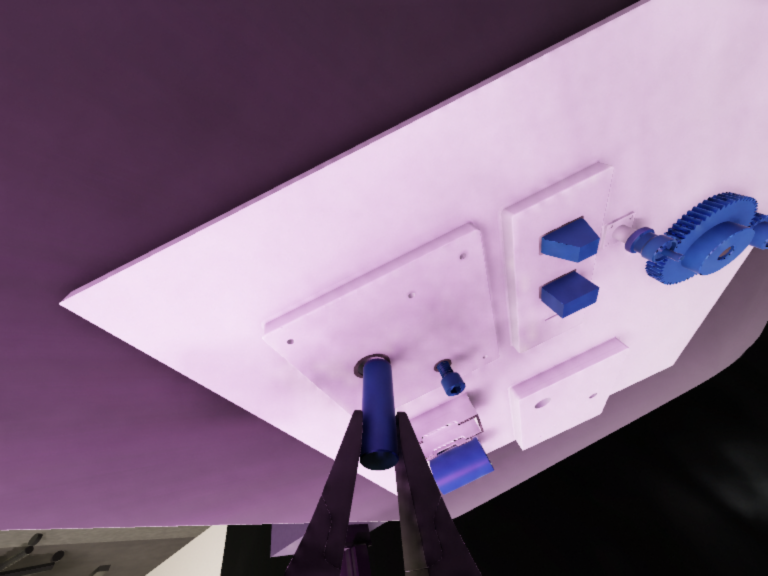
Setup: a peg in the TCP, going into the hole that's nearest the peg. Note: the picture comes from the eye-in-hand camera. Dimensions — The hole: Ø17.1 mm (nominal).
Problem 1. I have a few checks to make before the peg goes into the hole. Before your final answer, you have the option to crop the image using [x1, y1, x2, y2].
[320, 340, 490, 510]
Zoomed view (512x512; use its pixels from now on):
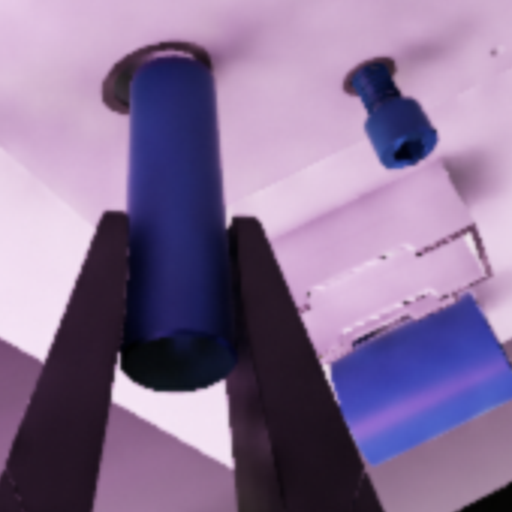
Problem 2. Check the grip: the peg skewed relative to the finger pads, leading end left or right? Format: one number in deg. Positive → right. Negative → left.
0
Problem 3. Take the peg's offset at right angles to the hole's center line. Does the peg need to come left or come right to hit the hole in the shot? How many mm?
Left, 3 mm
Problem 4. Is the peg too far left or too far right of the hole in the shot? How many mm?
Right, 3 mm
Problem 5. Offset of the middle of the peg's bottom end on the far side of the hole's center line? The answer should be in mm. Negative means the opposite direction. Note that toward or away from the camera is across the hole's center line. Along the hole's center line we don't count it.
-1
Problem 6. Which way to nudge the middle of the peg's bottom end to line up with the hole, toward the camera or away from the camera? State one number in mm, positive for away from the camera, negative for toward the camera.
1
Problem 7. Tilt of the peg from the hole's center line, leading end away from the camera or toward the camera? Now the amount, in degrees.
Away, 8°
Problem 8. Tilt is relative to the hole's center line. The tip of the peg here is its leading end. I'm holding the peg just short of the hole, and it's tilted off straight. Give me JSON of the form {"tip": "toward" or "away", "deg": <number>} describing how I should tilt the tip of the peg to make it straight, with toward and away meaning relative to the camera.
{"tip": "toward", "deg": 8}
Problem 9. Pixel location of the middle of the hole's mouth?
(157, 80)
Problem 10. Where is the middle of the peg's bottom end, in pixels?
(173, 83)
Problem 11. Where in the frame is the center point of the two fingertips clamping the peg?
(168, 225)
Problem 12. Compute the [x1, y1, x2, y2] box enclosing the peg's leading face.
[130, 53, 215, 112]
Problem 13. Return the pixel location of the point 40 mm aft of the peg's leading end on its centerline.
(178, 295)
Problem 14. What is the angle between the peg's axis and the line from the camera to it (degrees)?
48°
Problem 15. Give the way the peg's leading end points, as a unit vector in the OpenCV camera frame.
[-0.04, -0.52, 0.86]
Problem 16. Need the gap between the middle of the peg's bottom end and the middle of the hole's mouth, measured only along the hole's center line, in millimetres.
3 mm
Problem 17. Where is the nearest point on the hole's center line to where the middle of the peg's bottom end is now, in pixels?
(160, 92)
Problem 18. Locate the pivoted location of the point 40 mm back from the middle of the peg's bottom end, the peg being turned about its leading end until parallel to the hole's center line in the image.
(239, 300)
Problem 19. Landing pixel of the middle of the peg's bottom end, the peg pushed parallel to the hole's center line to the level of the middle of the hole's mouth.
(169, 72)
